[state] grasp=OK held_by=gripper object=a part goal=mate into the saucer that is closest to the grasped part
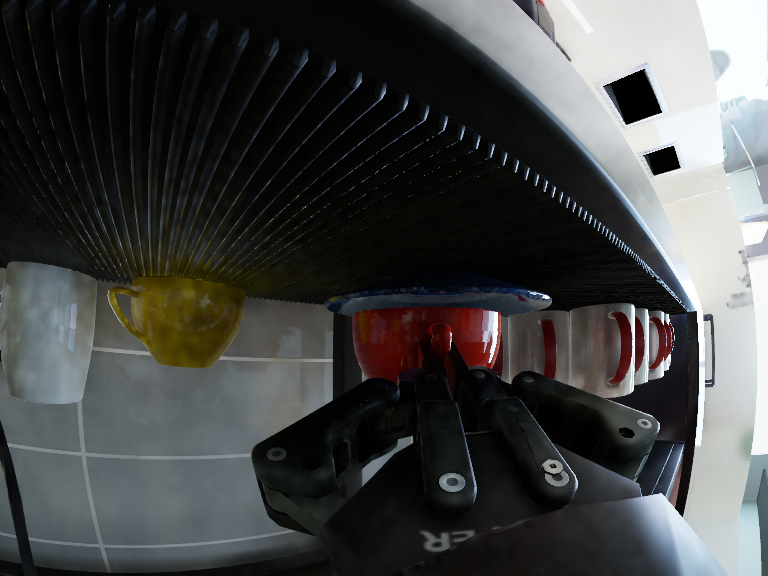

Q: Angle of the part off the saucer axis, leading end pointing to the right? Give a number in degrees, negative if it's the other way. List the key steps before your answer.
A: Leading end at x=426, y=314
10 mm back along its center line: x=426, y=330
If it were straight, that would be at x=427, y=330
The difference has a component of 0.3 px to the left
At about 1.57 px/mm, that's 0.3 / 1.57 = 0.2 mm
Its back end leans asin(0.2 / 10) = 1° that way, so its leading end points to the right
Answer: 1
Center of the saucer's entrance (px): x=435, y=308
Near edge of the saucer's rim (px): x=436, y=292
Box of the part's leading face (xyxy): [353, 305, 500, 320]
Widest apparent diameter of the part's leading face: 148 px
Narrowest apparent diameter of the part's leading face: 15 px
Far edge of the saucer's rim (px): x=434, y=317
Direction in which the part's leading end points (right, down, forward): [0.01, -0.99, 0.17]
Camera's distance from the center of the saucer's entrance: 22.3 cm
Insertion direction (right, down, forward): [0.00, -0.99, 0.17]
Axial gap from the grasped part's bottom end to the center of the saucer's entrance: 3.4 mm
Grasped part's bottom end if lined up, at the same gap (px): x=435, y=314
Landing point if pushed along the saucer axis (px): x=426, y=309
